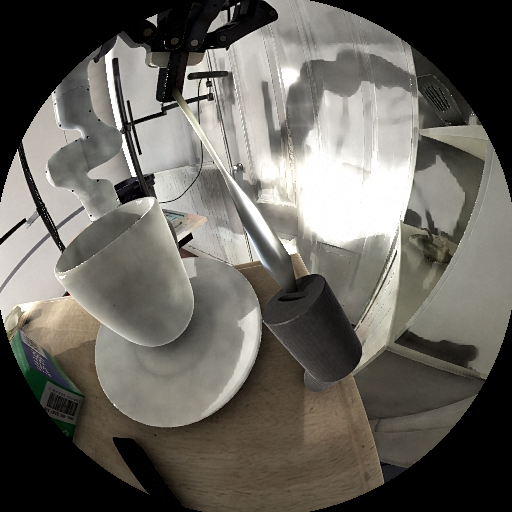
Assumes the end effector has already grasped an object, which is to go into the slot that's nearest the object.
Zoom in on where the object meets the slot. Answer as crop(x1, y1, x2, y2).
crop(110, 130, 310, 330)
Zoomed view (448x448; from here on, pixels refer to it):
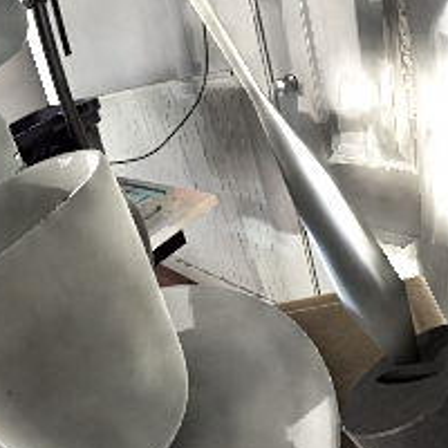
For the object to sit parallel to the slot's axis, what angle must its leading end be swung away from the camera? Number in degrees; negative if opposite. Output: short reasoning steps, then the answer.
If it were straight, the object would be seen about 66° from end-on
It's seen about 71° from end-on
Its back end leans 71 - 66 = 5° further from the camera, so its leading end points nearer to the camera
Answer: 5
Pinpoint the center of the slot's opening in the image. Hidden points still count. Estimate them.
x=407, y=374
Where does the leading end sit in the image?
x=408, y=363
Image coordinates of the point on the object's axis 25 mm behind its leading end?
x=348, y=254
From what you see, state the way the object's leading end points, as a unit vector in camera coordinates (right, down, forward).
[0.49, 0.87, 0.06]
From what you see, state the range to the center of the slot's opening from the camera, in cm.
8.2 cm
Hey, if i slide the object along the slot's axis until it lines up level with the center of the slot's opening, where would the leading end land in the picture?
x=411, y=369
